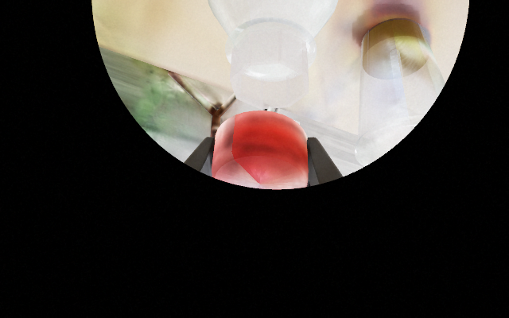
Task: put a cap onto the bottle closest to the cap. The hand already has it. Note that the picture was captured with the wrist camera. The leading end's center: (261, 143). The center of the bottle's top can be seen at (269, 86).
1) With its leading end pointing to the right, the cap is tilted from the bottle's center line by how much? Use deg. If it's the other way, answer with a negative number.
0
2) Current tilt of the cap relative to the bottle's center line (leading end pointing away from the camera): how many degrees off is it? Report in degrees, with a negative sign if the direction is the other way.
10
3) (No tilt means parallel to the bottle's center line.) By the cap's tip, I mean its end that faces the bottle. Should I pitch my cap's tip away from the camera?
No.
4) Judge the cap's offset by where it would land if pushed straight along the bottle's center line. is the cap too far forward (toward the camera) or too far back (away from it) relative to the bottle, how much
too far back, 13.5 mm
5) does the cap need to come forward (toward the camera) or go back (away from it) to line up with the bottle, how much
forward, 13.5 mm
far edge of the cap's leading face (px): (260, 171)
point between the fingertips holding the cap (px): (261, 150)
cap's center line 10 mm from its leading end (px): (260, 166)
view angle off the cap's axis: 50°
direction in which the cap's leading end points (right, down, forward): [0.03, -0.79, 0.61]
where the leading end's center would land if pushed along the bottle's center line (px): (262, 109)
